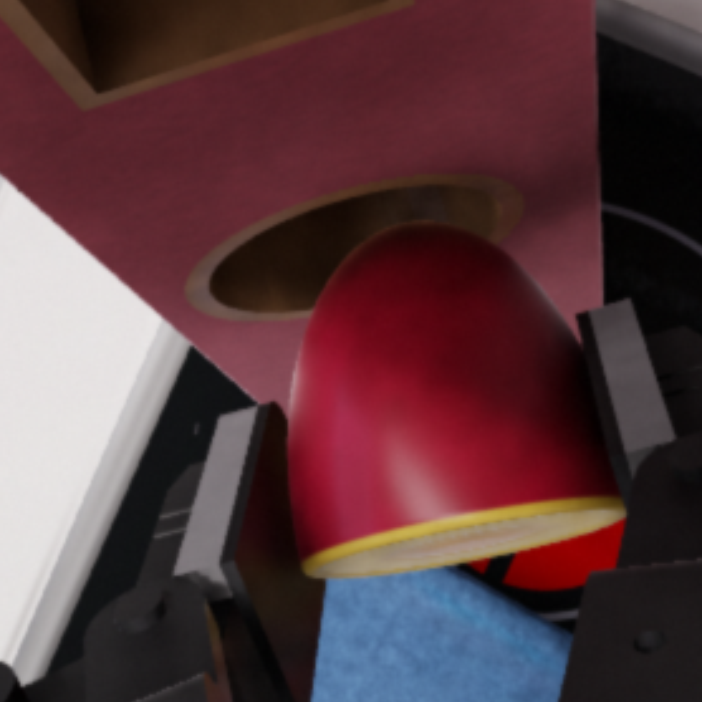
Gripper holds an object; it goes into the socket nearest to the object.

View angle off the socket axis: 71 deg
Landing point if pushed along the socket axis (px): [405, 222]
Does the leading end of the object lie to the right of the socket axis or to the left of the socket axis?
Right
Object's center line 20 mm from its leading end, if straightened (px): [451, 377]
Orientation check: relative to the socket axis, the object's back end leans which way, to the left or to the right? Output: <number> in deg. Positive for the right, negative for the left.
-5
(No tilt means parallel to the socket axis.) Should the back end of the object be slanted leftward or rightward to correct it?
It should be slanted rightward.
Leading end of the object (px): [406, 227]
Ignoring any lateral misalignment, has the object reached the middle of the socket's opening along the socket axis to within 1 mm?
Yes
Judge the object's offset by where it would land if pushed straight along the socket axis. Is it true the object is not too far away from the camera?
Yes
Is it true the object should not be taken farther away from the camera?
No
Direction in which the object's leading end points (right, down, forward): [-0.18, -0.94, 0.29]
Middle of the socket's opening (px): [356, 253]
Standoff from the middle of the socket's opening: 0.6 mm
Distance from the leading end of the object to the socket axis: 9.2 mm
